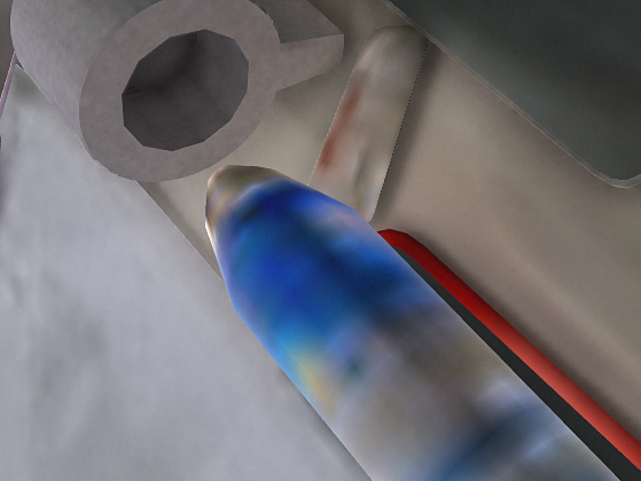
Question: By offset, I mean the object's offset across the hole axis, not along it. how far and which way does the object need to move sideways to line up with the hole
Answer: 5.3 mm right
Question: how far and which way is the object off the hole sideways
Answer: 5.3 mm left
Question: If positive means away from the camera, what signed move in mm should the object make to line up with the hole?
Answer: +4.2 mm
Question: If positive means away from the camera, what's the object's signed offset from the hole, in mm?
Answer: -4.2 mm
